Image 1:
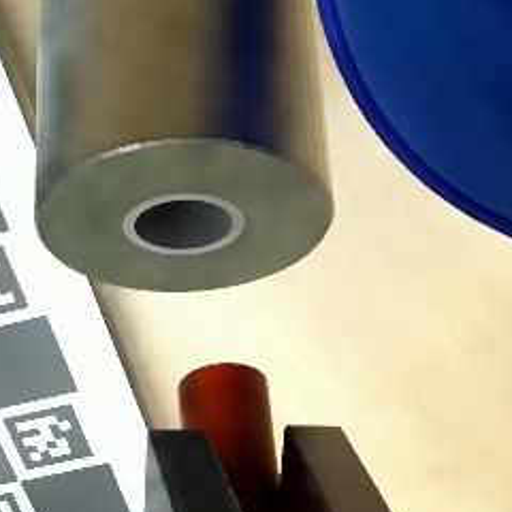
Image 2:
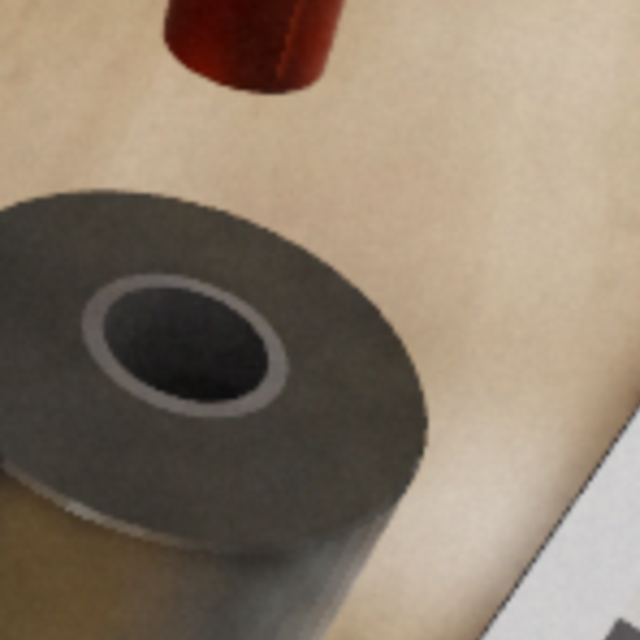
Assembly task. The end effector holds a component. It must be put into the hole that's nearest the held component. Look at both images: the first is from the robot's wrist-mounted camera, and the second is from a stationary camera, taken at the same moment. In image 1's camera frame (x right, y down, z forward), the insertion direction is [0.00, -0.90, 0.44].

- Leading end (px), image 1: [222, 381]
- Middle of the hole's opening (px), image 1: [183, 225]
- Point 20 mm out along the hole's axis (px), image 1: [187, 351]
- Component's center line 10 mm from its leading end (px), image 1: [228, 449]
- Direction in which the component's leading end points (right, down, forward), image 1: [-0.03, -0.86, 0.50]
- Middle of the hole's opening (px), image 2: [187, 341]
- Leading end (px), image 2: [242, 55]
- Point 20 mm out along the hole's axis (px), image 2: [261, 141]
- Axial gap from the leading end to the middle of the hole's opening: 25 mm
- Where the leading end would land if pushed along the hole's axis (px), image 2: [155, 308]
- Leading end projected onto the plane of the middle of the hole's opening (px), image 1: [214, 223]
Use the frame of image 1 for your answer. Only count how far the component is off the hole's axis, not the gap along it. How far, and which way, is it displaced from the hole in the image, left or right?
4 mm right
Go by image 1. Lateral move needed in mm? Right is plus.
-4 mm
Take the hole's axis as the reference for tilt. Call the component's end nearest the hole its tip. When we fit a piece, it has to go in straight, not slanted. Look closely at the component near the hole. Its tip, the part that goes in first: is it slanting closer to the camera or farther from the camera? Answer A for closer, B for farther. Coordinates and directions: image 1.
B
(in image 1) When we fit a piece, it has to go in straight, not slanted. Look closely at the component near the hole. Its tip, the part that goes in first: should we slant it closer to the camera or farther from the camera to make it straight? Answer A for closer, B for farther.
A
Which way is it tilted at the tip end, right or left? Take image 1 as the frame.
left
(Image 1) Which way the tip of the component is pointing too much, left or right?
It points too much to the left.
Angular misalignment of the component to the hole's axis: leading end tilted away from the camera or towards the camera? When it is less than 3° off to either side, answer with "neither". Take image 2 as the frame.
neither
